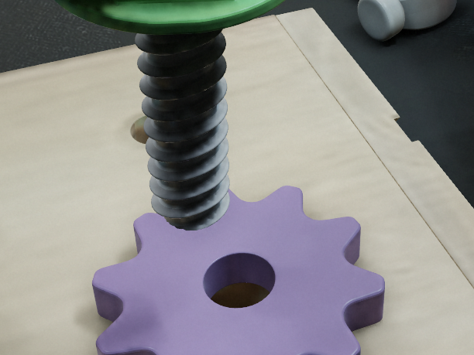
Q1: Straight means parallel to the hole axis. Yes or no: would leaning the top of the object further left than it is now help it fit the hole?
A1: yes

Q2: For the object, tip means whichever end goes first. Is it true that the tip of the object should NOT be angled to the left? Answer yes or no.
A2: yes

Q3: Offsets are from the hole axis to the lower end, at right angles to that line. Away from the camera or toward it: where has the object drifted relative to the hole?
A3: Toward it

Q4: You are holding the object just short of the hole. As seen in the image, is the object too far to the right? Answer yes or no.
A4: No

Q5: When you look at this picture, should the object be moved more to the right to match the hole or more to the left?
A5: right

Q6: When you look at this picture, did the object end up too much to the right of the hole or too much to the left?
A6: left

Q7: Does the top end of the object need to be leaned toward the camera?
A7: No
